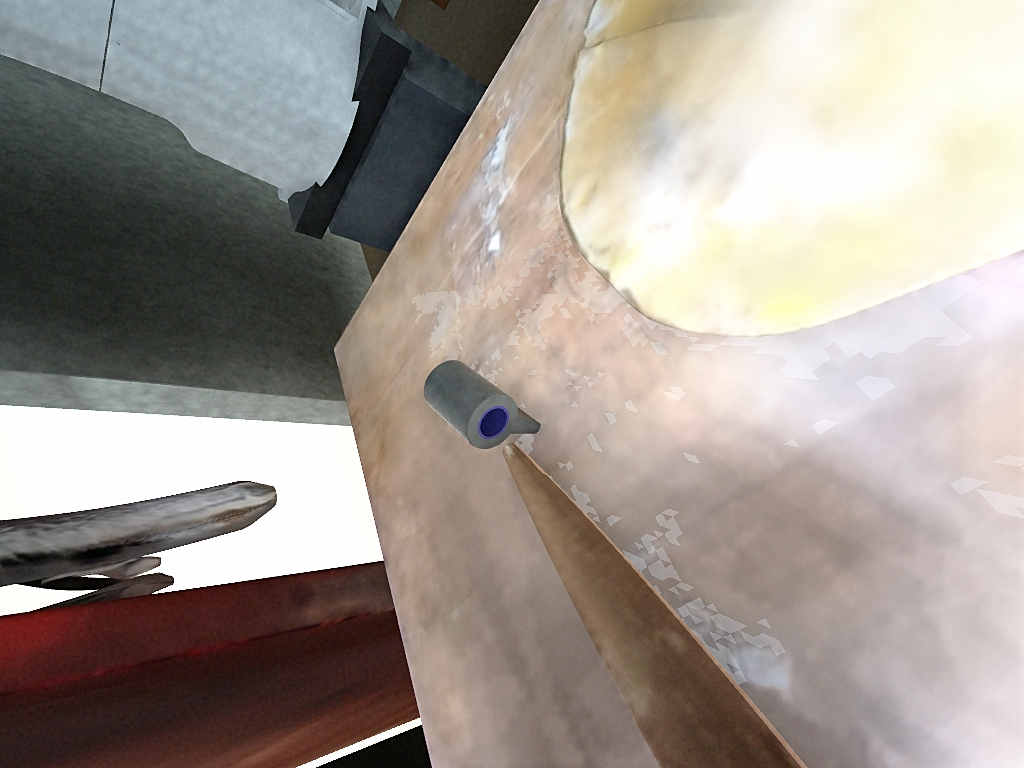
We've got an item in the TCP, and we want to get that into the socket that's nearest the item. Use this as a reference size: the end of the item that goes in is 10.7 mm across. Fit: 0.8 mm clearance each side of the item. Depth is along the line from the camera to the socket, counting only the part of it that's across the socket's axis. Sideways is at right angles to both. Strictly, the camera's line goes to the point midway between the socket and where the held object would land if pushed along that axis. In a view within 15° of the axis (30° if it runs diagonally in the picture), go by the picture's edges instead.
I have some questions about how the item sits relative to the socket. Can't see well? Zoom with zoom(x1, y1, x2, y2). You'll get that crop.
zoom(450, 330, 610, 490)
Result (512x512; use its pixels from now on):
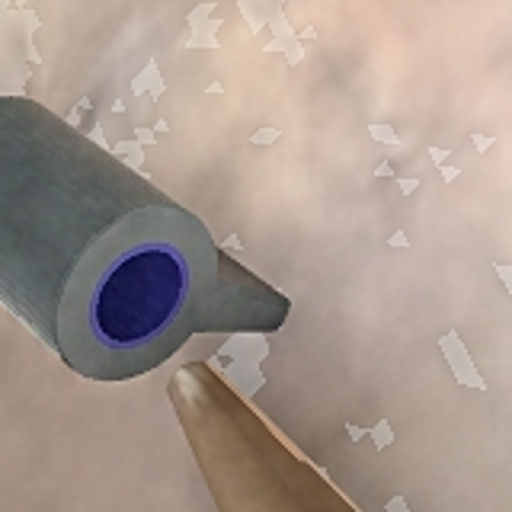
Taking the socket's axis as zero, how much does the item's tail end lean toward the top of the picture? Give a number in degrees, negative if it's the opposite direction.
-12
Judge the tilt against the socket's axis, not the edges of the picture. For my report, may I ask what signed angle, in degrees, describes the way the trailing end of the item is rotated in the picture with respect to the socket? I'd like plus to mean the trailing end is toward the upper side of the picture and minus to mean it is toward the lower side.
-12°
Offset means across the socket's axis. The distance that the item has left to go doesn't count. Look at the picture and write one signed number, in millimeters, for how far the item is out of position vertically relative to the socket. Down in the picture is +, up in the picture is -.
+3.6 mm
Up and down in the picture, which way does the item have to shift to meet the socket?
Up
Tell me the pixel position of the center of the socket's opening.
x=139, y=296
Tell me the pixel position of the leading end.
x=187, y=374
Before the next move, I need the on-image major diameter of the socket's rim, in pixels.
102
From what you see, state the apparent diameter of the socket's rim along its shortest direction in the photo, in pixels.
71
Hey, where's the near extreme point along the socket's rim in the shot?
x=112, y=272
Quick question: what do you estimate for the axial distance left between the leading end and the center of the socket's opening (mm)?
12.1
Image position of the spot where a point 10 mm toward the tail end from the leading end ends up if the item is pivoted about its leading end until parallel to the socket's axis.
x=238, y=418
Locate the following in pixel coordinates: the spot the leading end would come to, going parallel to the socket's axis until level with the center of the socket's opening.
x=130, y=326
